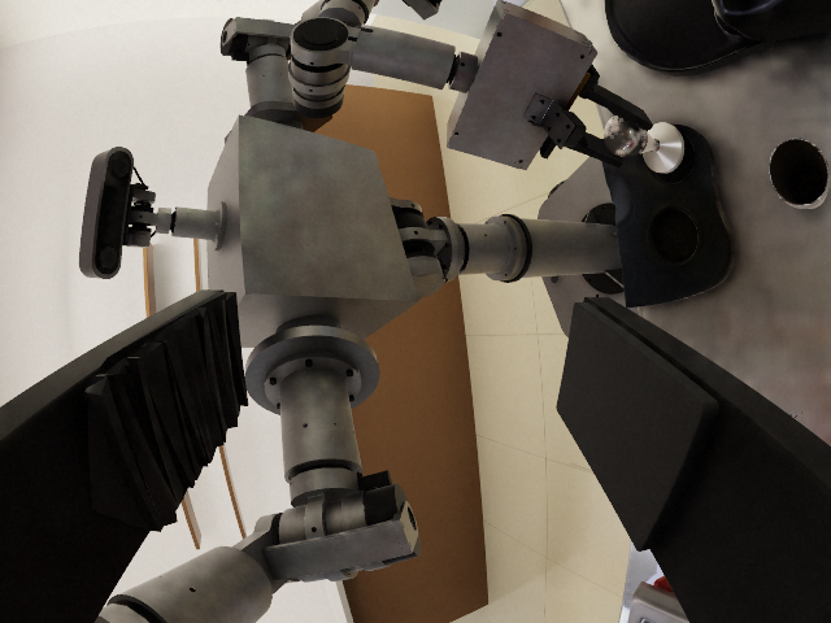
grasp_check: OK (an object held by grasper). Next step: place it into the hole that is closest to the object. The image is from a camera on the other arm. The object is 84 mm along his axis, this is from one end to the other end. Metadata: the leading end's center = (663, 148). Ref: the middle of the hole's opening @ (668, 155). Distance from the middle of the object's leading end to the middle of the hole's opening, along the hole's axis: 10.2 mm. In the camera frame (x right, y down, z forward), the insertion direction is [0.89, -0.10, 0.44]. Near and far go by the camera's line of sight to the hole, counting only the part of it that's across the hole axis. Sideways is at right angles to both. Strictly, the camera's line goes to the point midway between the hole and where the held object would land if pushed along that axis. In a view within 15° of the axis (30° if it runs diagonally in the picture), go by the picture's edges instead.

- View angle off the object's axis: 36.6 degrees
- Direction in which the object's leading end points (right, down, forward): [0.95, -0.09, 0.31]
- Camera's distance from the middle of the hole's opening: 48.3 cm
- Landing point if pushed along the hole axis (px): (667, 150)
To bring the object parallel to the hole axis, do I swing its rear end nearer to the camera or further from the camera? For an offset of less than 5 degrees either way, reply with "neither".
Nearer
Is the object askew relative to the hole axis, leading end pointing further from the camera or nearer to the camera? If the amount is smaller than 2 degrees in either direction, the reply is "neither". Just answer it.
Nearer
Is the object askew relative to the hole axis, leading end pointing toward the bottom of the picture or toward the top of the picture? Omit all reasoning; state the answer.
Up
